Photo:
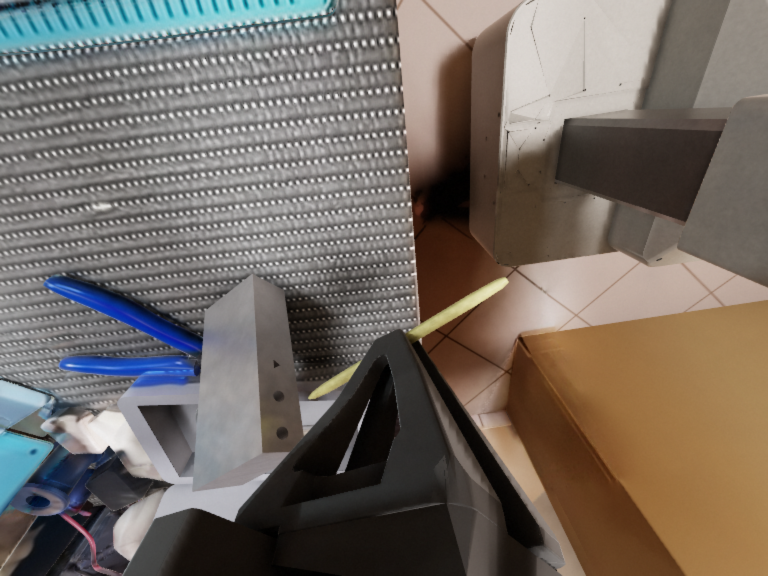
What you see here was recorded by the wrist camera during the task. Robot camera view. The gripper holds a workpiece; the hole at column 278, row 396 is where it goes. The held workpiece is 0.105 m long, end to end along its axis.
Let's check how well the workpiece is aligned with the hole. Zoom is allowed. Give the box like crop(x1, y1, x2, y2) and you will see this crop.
crop(260, 340, 390, 470)
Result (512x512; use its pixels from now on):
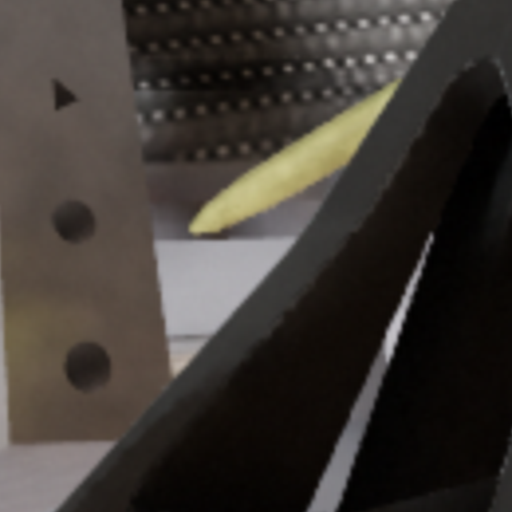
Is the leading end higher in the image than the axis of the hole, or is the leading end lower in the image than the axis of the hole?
Lower
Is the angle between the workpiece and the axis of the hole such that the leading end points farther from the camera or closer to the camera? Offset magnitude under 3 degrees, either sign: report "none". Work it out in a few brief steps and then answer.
Leading end at (193, 229)
20 mm back along its center line: (318, 153)
If it were straight, that would be at (319, 155)
The difference has a component of 0.6 px farther from the camera
At about 4.51 px/mm, that's 0.6 / 4.51 = 0.1 mm
Its tail end leans asin(0.1 / 20) = 0° that way
=> none
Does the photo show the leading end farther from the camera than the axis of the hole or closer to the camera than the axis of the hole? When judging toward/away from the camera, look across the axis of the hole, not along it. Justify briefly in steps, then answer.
Leading end at (193, 229), hole at (74, 221)
Gap along the axis ≈ 12.9 mm
Pushed straight in, it lands at (117, 273)
Its miss has a component of 15.4 px farther from the camera
Scale that way ≈ 5.84 px/mm
Offset = 15.4 / 5.84 = 2.6 mm
=> Farther
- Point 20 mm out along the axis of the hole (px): (193, 148)
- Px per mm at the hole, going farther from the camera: 5.9
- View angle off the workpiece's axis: 53 degrees
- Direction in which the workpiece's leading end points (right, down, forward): [-0.80, 0.54, 0.25]
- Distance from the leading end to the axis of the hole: 8.7 mm
